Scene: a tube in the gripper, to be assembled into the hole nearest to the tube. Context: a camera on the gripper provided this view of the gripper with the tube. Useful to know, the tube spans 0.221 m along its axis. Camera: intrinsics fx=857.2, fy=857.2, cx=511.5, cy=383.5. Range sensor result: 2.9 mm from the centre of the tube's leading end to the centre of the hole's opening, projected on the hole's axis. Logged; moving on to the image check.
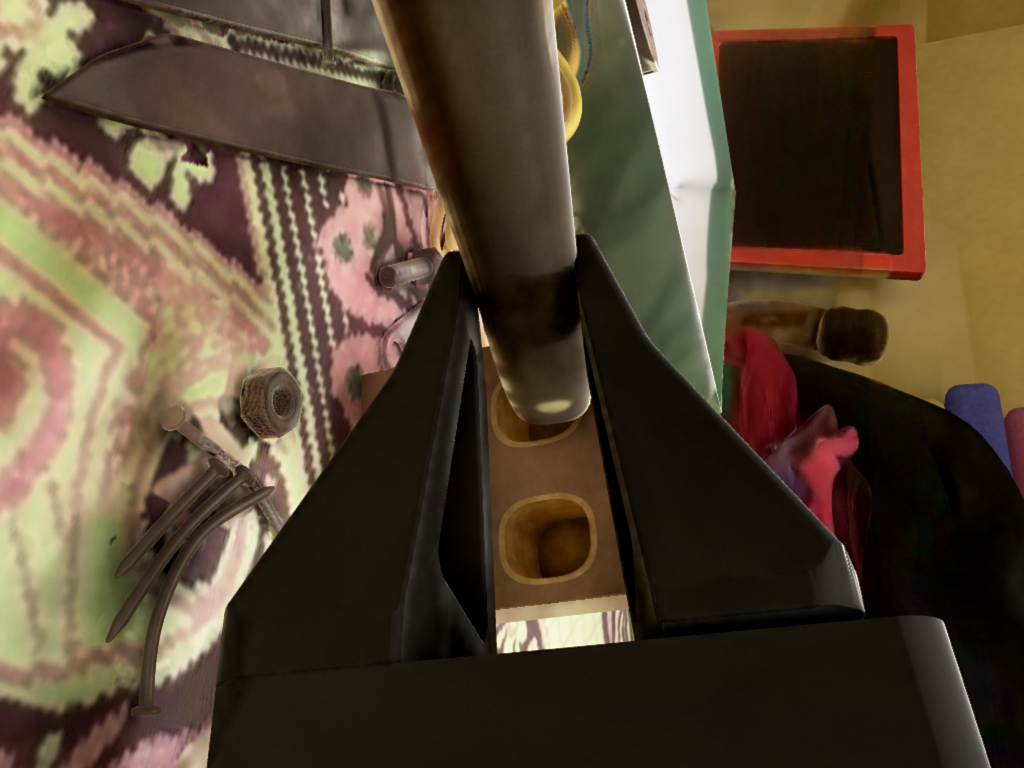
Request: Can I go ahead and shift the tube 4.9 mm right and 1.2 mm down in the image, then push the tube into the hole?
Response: No. That move goes the wrong way. Swing the tube's back end 15° left, pivoting on its leading end. Shift the tube 4.9 mm left and 1.2 mm down in the image. Then slide it straight in.
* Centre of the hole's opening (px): [535, 405]
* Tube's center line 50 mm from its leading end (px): [530, 299]
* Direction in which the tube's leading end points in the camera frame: [0.12, 0.35, 0.93]
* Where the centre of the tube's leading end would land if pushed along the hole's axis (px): [555, 397]
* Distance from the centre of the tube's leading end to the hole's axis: 5.0 mm
